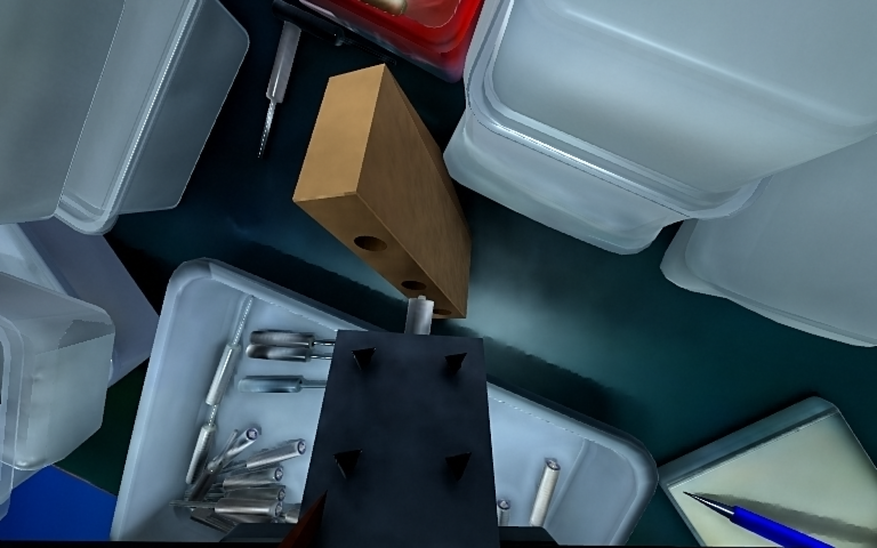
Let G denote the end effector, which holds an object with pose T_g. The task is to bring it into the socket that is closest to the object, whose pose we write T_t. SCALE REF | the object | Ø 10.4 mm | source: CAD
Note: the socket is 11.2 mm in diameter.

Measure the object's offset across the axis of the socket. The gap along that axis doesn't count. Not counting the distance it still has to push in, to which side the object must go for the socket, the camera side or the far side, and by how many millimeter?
To the far side, 4.4 mm.
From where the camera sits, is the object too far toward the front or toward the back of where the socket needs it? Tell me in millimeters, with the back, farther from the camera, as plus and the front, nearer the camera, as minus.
-4.4 mm
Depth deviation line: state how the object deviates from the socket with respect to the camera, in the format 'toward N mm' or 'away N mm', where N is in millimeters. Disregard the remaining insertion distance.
toward 4.4 mm
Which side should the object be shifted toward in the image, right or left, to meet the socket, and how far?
Left, 4.2 mm
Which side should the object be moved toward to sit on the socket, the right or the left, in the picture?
left
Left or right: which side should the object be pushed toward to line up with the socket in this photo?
left
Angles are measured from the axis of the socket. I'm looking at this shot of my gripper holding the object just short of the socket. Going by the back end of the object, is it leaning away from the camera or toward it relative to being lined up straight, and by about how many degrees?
Away from the camera, 15°
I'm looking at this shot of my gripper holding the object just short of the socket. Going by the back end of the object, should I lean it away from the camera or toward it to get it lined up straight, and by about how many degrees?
Toward the camera, 15°
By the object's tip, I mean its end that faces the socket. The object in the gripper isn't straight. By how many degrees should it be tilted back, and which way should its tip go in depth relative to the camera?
15°, tip away from the camera
